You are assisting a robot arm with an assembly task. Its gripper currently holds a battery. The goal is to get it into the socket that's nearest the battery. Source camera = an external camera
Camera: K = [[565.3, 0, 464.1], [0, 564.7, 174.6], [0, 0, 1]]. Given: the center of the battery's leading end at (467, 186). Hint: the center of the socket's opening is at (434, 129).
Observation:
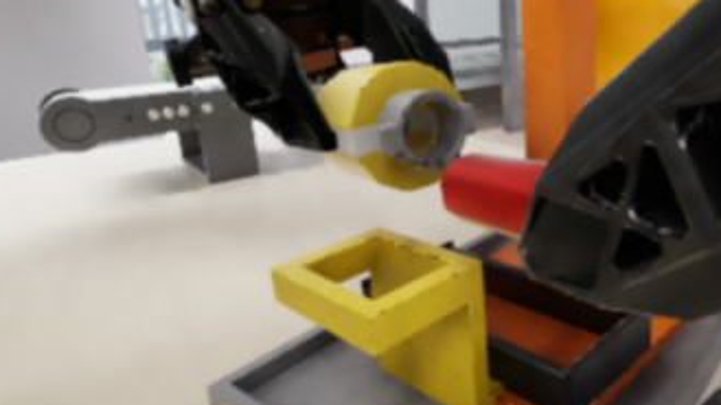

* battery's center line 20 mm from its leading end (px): (525, 199)
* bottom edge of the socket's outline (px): (428, 162)
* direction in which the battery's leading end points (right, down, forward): [-0.55, -0.11, 0.83]
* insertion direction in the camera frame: [-0.53, -0.12, 0.84]
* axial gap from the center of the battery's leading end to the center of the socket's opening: 21.5 mm
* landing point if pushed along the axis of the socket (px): (420, 174)
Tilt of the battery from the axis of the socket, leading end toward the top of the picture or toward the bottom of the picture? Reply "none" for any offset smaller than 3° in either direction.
none
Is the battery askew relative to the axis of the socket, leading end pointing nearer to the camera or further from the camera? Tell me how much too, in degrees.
nearer, 1°
